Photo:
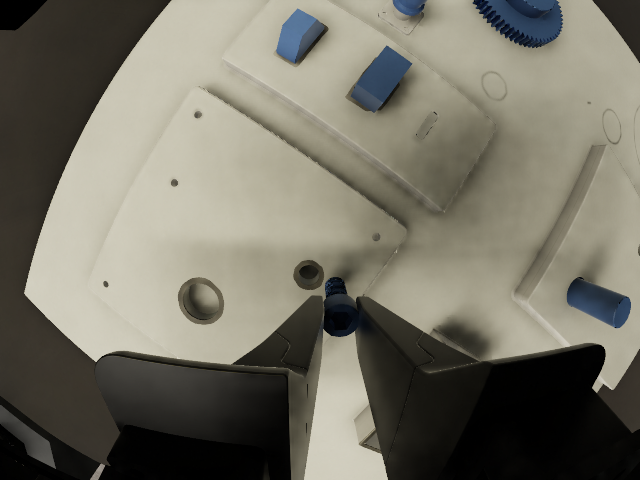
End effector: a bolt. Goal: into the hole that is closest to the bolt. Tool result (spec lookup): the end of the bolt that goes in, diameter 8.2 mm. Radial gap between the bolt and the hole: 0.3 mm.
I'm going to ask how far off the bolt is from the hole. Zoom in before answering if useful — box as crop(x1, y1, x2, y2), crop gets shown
crop(260, 240, 380, 360)
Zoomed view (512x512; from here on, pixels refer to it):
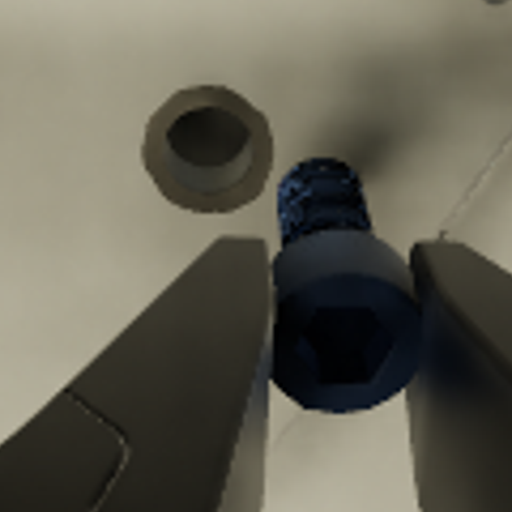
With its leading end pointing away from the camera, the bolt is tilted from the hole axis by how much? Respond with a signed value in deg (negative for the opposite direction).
-8
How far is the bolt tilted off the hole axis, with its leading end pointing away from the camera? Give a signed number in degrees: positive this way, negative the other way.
-8
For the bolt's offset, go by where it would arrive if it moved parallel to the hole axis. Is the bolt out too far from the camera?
Yes
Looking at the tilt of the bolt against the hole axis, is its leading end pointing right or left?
Right
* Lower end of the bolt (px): (319, 194)
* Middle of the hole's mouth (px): (208, 151)
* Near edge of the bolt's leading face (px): (313, 154)
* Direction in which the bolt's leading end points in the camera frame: [-0.03, -0.28, 0.96]
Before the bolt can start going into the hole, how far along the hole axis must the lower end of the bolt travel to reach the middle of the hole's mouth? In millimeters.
Can't tell exactly when looking along the axis: about 0 to 11 mm. A look from the side would settle it.
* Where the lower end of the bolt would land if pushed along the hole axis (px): (316, 183)
